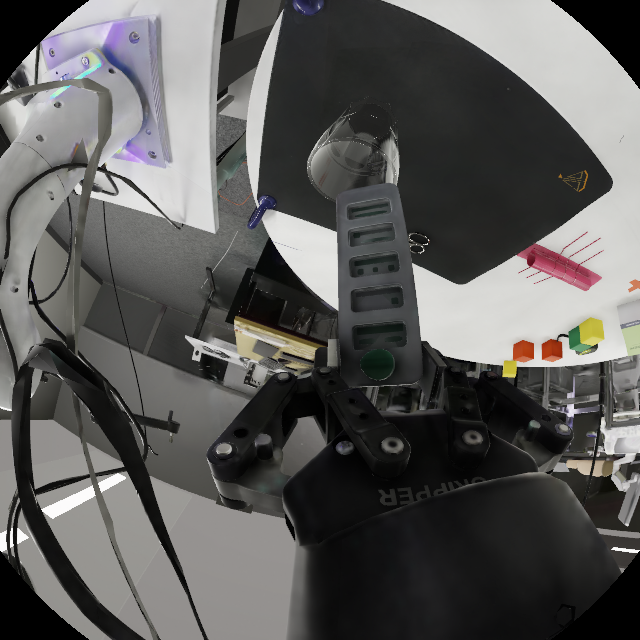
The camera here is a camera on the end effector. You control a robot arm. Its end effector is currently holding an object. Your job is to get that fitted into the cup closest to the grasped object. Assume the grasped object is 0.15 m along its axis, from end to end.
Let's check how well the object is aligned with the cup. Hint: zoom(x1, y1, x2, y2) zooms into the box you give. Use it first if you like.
zoom(100, 140, 430, 470)
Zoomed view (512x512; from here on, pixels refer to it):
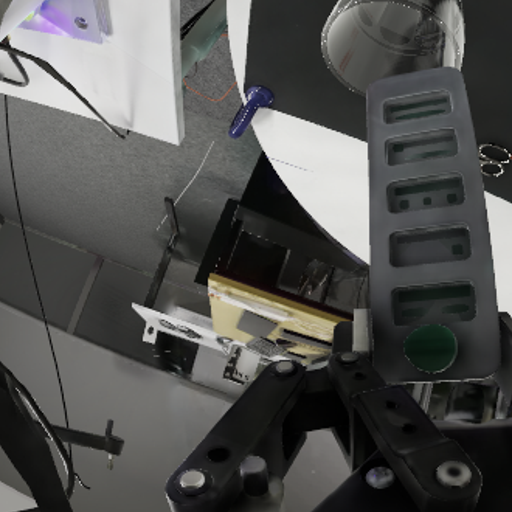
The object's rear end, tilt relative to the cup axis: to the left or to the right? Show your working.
Leading end at [413, 74]
50 mm back along its center line: [421, 151]
If it were straight, that would be at [395, 145]
The difference has a component of 27.0 px to the right
At about 2.24 px/mm, that's 27.0 / 2.24 = 12.1 mm
Its rear end leans asin(12.1 / 50) = 14° that way, so its leading end points to the left
Answer: Right
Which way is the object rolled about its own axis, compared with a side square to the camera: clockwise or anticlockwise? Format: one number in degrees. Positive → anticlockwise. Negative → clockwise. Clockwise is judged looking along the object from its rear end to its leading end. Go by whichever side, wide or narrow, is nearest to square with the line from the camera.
7
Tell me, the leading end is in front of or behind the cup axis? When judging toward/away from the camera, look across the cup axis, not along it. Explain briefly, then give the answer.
Leading end at [413, 74], cup at [389, 56]
Gap along the axis ≈ 14.7 mm
Pushed straight in, it lands at [417, 57]
Its miss has a component of 6.6 px toward the viewer
Scale that way ≈ 1.37 px/mm
Offset = 6.6 / 1.37 = 4.8 mm
Answer: In front
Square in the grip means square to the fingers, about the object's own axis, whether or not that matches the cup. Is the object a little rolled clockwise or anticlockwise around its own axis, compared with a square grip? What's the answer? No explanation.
Anticlockwise
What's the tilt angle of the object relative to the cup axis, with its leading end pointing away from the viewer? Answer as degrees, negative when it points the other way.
-1
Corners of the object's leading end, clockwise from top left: [371, 79], [453, 64], [454, 70], [373, 85]
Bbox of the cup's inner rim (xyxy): [325, 2, 454, 102]
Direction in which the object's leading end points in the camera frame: [0.01, -0.95, 0.31]
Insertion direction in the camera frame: [0.25, -0.91, 0.34]
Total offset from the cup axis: 15.5 mm
